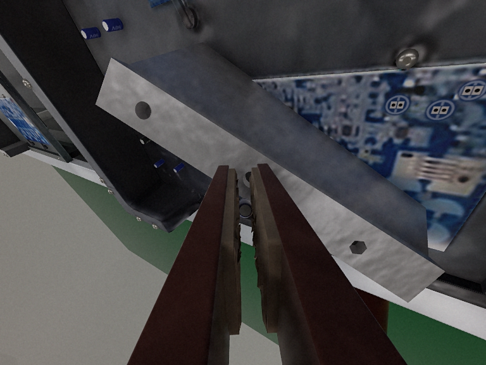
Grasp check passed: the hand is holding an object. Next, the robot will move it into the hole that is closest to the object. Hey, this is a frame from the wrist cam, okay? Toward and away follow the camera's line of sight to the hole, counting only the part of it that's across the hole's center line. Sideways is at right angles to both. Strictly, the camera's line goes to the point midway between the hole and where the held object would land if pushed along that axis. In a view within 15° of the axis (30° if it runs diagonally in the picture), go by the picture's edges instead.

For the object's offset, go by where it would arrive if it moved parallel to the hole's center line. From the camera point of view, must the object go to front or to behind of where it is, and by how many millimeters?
To front, 8.2 mm
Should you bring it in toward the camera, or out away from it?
In toward the camera
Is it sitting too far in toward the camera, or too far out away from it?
Too far out away from it
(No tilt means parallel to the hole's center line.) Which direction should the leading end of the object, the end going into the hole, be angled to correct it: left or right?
right
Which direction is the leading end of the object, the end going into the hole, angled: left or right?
left
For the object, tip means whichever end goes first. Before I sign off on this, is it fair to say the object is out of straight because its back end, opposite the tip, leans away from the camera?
No
